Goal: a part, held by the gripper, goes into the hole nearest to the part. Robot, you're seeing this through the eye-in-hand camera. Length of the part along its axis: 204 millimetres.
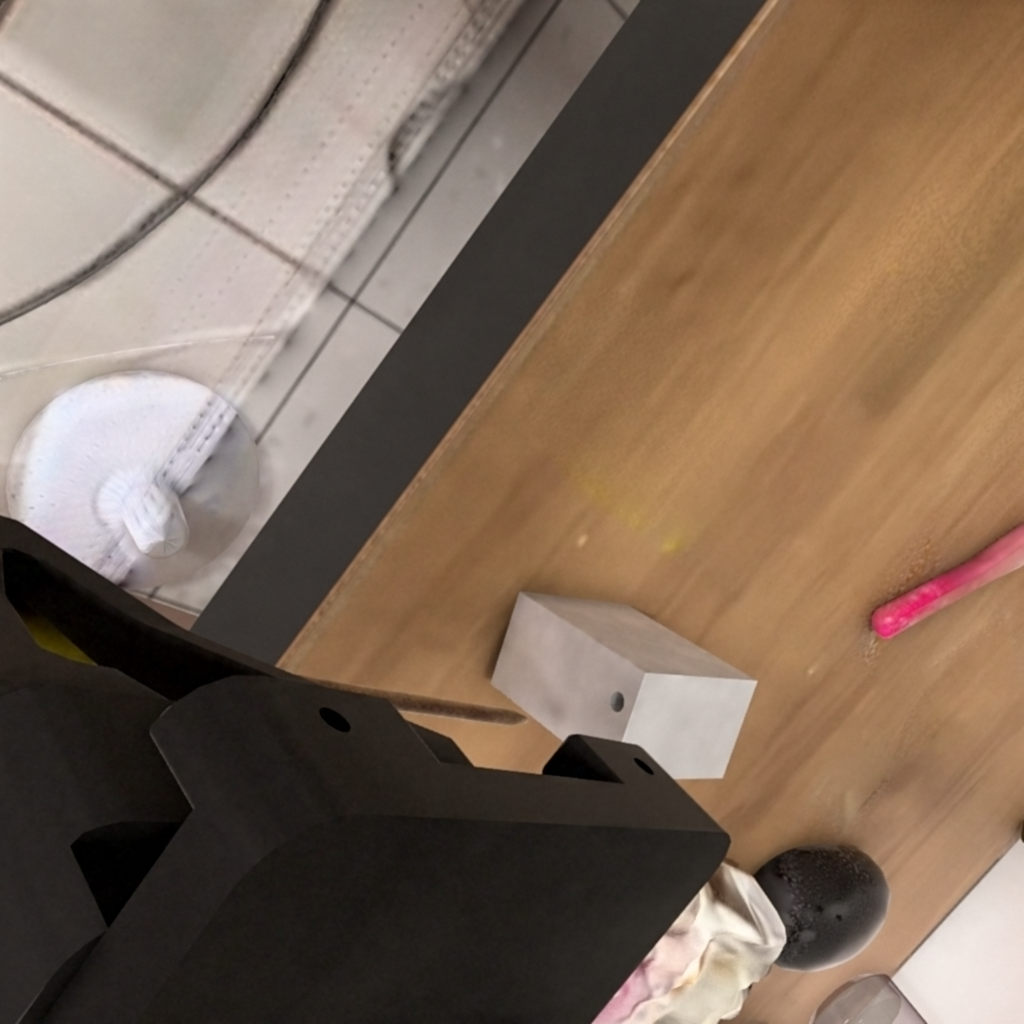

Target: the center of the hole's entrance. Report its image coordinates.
[617, 701]

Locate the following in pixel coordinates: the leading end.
[525, 719]

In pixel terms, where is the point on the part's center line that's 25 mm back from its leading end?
[472, 711]

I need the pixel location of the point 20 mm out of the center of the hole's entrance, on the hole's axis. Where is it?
[561, 699]

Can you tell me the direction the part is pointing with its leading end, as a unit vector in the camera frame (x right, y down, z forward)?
[0.52, 0.24, 0.82]

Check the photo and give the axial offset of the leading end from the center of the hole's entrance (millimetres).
23.9

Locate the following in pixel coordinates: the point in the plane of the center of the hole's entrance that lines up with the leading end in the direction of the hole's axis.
[593, 721]

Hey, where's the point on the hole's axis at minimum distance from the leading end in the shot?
[549, 698]

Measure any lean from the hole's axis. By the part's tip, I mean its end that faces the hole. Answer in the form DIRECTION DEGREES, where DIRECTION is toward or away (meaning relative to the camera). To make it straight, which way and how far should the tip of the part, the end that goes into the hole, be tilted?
toward 20

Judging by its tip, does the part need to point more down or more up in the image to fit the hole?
up

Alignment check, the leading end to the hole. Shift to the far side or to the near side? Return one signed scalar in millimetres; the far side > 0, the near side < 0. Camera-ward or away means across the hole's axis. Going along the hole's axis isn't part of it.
-9.2

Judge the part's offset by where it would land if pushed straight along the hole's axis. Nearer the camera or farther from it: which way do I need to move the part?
Nearer the camera.
